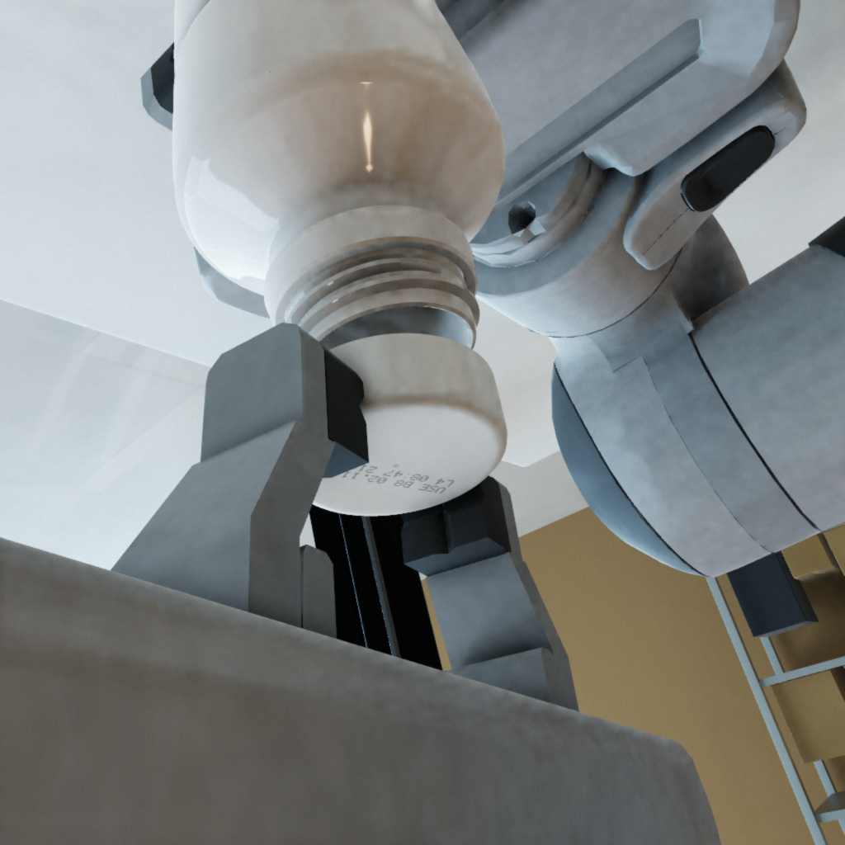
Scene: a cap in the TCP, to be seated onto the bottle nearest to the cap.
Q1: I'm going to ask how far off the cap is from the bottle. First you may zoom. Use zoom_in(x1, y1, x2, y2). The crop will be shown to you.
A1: zoom_in(210, 210, 590, 590)
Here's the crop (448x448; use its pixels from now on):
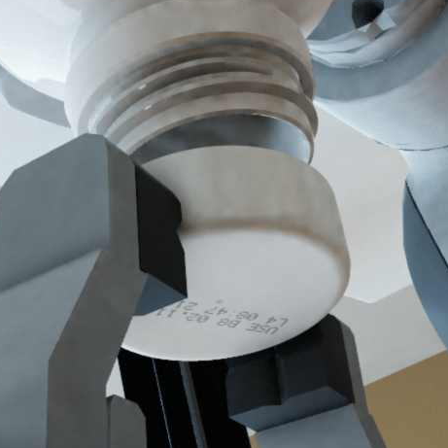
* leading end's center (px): [209, 228]
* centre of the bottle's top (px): [212, 174]
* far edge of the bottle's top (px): [223, 222]
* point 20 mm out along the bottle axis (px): [242, 291]
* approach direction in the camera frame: [-0.24, -0.88, 0.42]
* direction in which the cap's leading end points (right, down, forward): [-0.16, -0.82, 0.55]
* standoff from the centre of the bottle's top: 9 mm
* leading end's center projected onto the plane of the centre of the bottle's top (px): [197, 179]

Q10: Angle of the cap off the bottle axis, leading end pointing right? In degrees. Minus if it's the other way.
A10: 4

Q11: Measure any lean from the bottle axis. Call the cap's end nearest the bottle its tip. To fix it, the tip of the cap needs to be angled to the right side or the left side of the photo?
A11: It needs to be angled to the left side.

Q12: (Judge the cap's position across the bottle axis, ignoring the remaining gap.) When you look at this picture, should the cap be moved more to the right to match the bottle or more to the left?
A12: right

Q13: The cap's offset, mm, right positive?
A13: -2 mm

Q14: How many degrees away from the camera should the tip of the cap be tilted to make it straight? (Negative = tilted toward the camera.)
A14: -8°

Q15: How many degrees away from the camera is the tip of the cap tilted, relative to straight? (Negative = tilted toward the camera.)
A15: 8°
